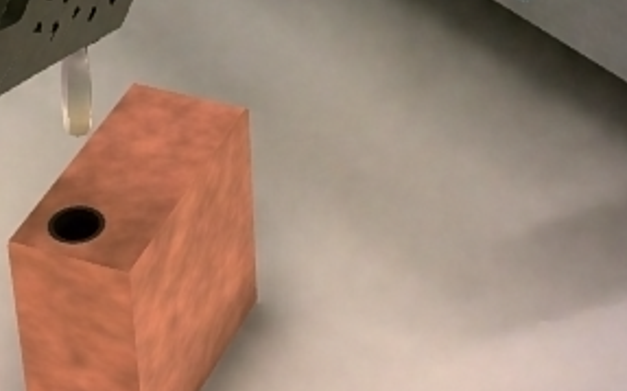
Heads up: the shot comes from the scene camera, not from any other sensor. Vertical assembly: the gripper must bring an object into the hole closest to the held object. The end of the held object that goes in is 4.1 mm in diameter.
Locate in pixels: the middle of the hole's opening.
(76, 224)
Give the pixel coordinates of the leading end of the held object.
(77, 132)
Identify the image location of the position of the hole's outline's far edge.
(74, 209)
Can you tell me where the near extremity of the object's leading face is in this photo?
(78, 140)
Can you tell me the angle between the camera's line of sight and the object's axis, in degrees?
56
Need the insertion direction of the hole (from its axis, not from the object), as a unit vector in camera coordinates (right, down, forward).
[0.06, 0.83, 0.56]
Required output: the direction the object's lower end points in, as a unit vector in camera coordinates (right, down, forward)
[0.00, 0.86, 0.52]
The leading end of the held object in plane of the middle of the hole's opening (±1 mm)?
No
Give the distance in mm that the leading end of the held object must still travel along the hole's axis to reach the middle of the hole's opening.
9.8 mm
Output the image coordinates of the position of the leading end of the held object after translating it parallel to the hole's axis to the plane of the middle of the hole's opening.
(83, 191)
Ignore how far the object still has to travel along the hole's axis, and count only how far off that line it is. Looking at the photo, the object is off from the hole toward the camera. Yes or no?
No
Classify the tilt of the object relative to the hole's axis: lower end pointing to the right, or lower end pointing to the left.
Left
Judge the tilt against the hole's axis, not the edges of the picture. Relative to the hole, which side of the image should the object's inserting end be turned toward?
Right
